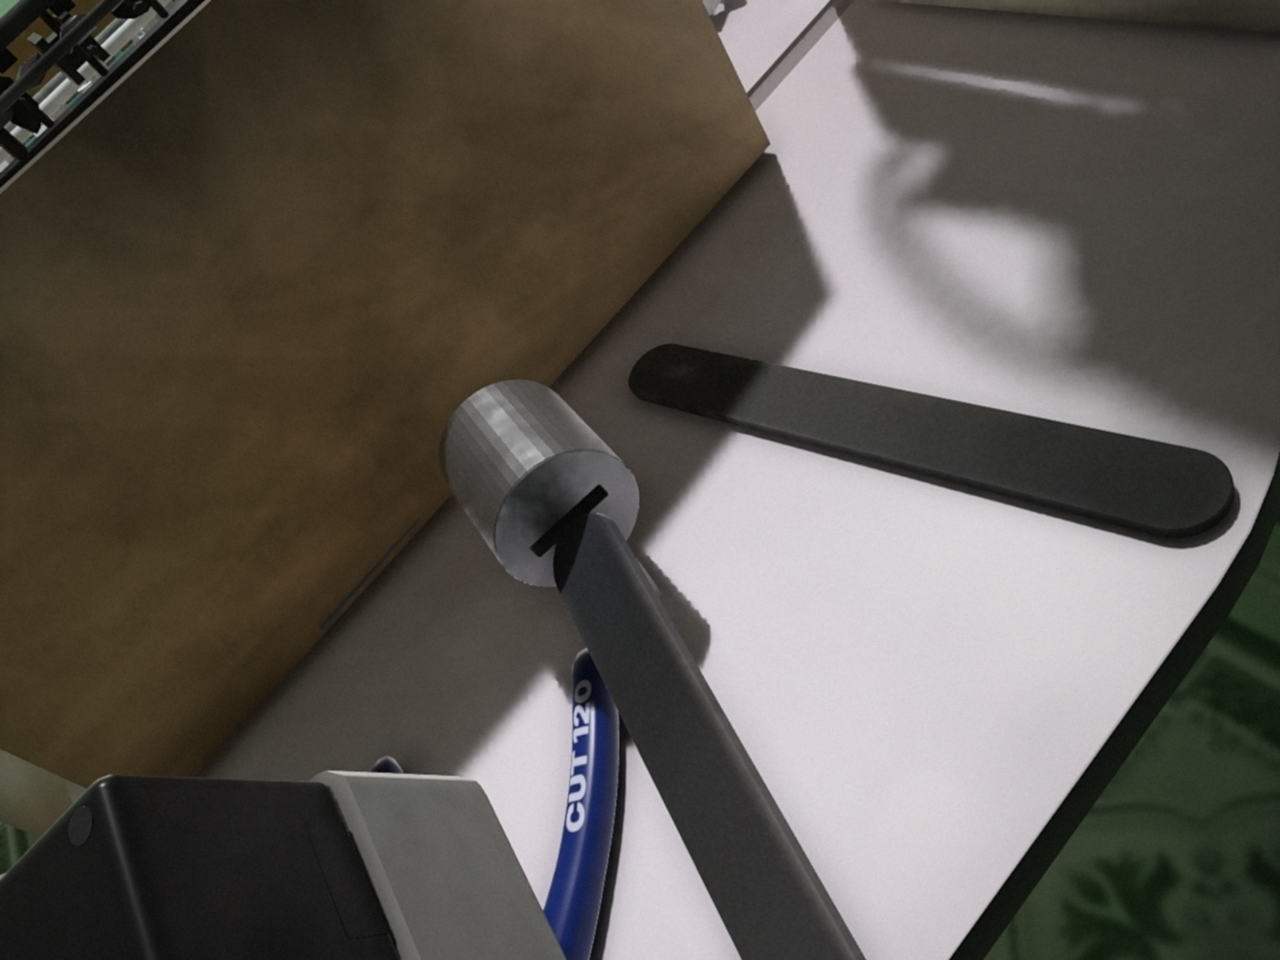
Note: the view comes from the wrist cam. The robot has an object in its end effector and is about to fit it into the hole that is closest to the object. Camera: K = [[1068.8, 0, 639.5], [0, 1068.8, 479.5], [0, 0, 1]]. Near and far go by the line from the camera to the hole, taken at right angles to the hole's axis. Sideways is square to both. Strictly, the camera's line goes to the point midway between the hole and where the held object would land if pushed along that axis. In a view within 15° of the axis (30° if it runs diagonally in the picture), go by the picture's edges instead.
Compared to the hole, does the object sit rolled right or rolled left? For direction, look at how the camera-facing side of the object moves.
Left
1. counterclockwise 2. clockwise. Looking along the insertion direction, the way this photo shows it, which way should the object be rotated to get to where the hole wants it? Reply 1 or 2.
2
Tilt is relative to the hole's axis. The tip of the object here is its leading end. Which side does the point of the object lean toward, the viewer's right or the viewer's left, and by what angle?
The viewer's right, 9°
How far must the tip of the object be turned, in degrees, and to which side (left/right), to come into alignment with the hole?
9 degrees, left
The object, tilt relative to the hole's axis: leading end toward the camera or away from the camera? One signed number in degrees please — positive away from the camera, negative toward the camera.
-10
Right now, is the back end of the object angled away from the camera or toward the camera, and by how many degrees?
Away from the camera, 10 degrees
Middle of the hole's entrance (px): [569, 521]
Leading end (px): [570, 526]
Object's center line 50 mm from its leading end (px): [656, 688]
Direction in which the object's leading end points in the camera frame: [-0.41, -0.66, 0.63]
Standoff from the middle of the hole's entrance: 1 mm
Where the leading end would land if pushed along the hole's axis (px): [568, 524]
